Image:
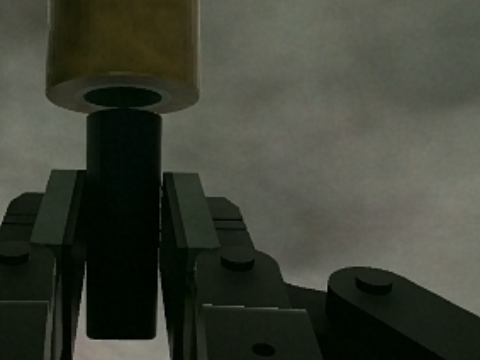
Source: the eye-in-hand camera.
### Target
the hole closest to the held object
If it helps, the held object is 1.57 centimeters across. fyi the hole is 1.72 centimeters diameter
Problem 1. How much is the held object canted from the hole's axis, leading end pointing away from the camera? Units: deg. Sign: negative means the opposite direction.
0.0
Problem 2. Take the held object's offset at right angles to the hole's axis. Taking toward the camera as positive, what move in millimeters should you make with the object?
-9.7 mm
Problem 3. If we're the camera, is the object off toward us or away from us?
toward us
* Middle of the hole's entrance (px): [122, 97]
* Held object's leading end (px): [124, 117]
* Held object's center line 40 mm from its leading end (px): [121, 320]
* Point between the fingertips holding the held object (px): [123, 231]
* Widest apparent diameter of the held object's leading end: 77 px
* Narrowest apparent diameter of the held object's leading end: 19 px
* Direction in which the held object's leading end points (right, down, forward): [0.02, -0.97, 0.26]
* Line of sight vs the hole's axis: 74.4°
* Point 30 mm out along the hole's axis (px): [120, 236]
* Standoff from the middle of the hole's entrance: 7.0 mm
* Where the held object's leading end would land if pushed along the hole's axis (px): [124, 85]
